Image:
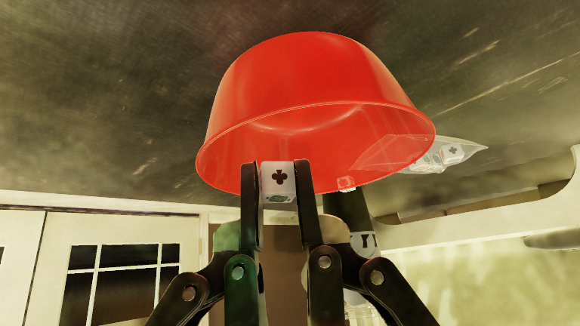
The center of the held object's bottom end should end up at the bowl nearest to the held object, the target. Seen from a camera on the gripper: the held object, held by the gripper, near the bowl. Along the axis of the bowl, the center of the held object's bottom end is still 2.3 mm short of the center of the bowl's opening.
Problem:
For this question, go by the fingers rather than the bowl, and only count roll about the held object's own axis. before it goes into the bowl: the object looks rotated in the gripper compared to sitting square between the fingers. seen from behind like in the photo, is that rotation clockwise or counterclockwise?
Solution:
clockwise
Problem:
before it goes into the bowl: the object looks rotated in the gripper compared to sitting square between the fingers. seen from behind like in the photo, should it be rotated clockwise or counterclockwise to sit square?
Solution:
counterclockwise
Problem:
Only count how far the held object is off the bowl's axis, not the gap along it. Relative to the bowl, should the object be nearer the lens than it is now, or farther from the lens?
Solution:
Farther
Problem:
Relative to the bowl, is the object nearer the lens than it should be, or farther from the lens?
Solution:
Nearer
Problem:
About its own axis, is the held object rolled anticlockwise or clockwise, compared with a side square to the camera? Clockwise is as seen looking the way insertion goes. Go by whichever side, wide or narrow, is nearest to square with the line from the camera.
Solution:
Clockwise
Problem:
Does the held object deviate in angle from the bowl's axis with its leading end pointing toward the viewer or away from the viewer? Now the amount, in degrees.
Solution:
2° away
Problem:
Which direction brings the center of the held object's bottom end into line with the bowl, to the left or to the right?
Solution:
Right
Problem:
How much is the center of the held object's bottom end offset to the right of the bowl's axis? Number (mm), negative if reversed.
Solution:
-18.8
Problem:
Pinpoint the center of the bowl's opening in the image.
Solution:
(313, 166)
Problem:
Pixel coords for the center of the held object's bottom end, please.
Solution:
(276, 167)
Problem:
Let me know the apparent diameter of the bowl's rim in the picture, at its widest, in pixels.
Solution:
235
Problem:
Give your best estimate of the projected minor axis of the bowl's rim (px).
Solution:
87
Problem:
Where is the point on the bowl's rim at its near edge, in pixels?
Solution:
(316, 105)
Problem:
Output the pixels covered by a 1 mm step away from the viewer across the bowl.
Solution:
0.7
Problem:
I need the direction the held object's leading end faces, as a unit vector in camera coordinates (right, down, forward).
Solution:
[-0.08, -0.92, 0.38]
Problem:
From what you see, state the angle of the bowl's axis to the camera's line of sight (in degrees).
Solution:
70
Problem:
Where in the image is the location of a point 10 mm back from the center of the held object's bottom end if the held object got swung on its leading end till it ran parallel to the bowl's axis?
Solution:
(278, 186)
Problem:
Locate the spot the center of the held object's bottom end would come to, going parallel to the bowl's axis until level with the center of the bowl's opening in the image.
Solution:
(275, 162)
